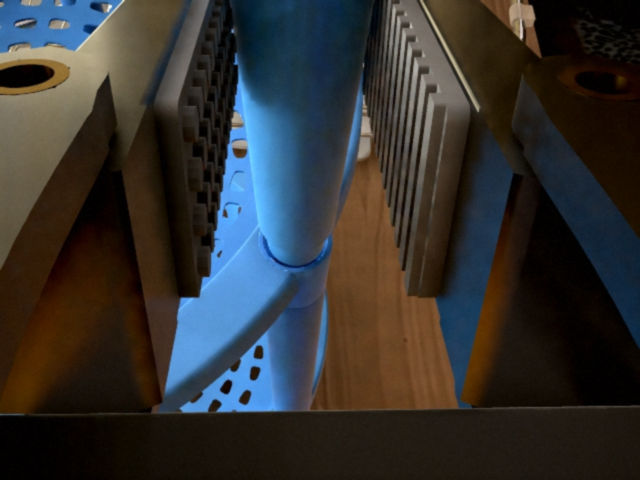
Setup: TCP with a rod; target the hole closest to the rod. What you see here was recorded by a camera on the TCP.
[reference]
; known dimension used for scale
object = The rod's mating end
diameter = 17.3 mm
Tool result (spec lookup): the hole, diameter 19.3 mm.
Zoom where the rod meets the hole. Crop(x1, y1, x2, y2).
crop(190, 110, 400, 320)
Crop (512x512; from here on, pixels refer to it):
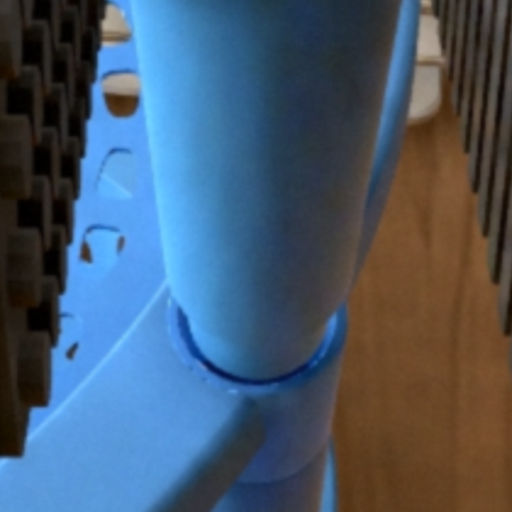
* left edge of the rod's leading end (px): (188,313)
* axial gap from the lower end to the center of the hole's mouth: 3 mm
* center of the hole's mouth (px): (257,313)
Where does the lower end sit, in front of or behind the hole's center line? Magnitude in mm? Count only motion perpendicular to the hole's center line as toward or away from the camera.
2 mm in front
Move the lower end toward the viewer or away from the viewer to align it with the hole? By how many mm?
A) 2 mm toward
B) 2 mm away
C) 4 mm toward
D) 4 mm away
B
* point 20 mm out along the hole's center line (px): (259,231)
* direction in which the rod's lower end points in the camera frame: [-0.04, 0.34, 0.94]
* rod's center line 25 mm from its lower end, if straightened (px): (261,206)
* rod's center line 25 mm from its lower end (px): (260,236)
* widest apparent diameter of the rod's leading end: 140 px
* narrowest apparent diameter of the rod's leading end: 131 px
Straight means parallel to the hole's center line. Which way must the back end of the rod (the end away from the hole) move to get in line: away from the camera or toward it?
Away from the camera
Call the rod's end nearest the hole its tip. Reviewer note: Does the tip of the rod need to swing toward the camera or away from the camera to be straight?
The tip needs to swing 8° toward the camera.
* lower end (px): (258,314)
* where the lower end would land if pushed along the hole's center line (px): (258,326)
